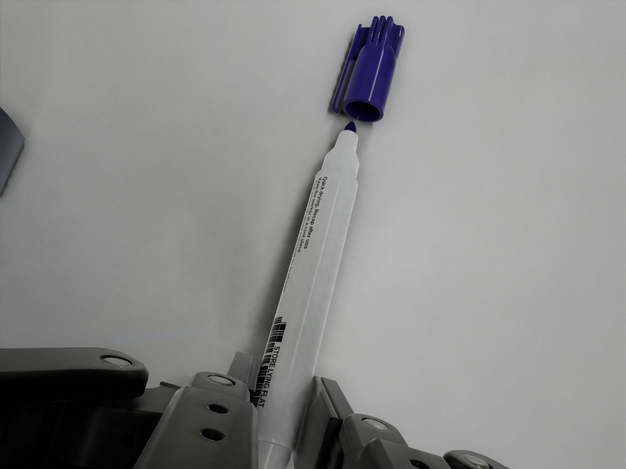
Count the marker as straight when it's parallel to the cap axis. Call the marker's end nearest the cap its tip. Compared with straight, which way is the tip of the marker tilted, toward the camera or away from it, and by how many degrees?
Away from the camera, 15°
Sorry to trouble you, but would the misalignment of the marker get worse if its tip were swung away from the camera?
Yes
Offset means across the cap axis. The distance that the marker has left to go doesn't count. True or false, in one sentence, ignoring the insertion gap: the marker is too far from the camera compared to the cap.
True, it is too far from the camera.
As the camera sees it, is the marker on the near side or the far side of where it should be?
the far side
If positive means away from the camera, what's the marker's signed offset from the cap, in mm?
+3 mm
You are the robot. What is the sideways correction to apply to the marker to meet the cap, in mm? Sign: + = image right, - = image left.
+3 mm
